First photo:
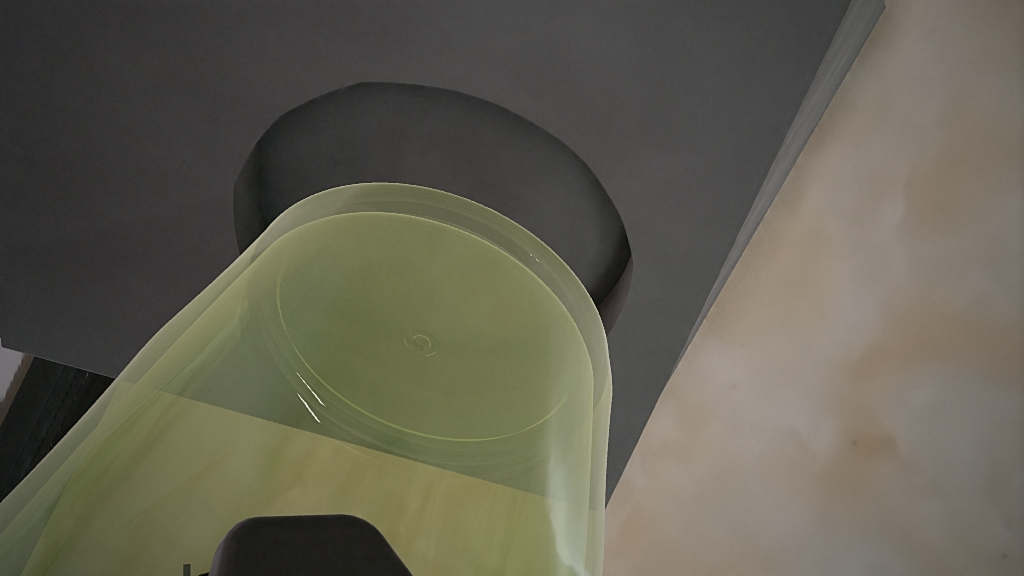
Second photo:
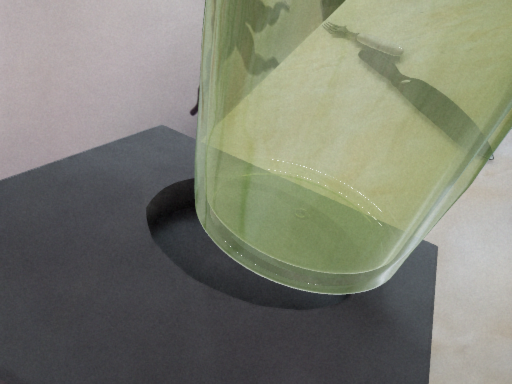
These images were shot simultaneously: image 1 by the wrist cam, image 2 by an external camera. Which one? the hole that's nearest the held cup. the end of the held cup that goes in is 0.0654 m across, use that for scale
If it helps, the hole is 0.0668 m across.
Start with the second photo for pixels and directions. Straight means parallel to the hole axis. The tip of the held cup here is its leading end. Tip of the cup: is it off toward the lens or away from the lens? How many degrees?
Away from the lens, 4°
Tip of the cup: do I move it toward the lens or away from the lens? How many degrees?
Toward the lens, 4°
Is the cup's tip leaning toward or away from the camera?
It's leaning away from the camera.
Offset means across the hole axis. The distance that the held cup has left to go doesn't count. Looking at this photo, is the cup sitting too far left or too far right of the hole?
It's sitting too far right.
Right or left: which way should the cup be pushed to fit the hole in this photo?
It should be pushed to the left.
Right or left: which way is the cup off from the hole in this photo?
It's off to the right.
